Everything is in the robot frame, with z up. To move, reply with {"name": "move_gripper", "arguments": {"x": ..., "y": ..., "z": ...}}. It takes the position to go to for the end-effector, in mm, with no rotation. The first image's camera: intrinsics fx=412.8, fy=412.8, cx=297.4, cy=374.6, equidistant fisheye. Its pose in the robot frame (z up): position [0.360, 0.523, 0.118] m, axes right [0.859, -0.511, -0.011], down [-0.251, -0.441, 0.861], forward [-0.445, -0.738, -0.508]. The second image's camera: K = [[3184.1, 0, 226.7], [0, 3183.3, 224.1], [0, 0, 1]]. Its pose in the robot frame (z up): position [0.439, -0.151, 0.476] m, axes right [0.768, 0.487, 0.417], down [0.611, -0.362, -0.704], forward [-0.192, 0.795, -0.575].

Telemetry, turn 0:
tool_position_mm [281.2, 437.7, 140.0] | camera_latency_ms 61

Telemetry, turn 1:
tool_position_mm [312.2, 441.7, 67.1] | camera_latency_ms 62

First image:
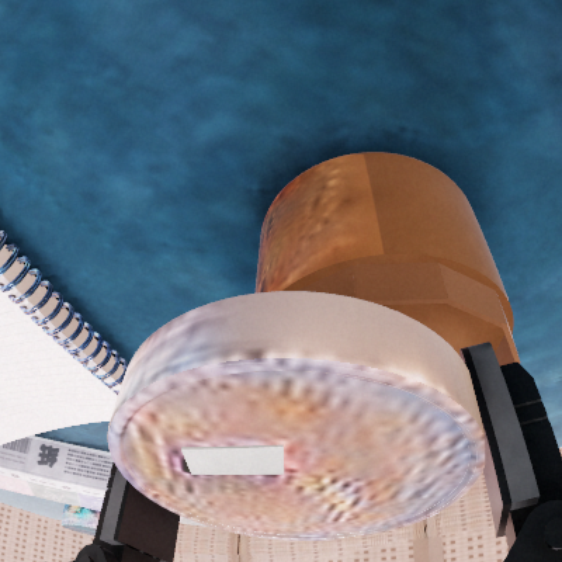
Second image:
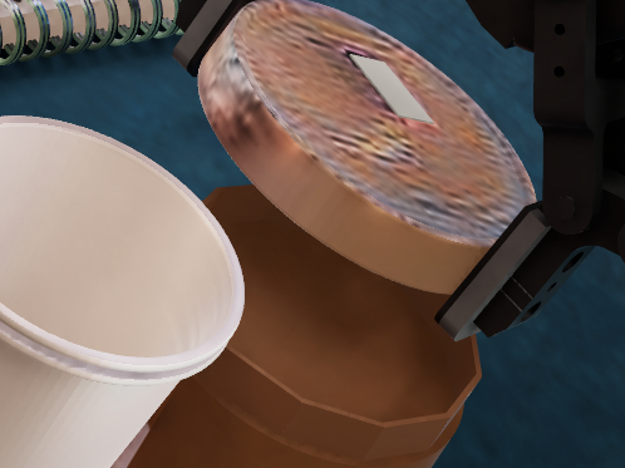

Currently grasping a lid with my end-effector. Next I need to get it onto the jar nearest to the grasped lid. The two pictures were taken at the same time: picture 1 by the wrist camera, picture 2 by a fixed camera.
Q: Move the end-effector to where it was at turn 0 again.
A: {"name": "move_gripper", "arguments": {"x": 281.2, "y": 437.7, "z": 140.0}}
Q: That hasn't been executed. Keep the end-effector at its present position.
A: {"name": "move_gripper", "arguments": {"x": 312.2, "y": 441.7, "z": 67.1}}
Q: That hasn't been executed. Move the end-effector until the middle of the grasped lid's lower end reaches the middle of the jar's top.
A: {"name": "move_gripper", "arguments": {"x": 329.1, "y": 420.0, "z": 49.5}}
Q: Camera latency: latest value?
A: 62 ms
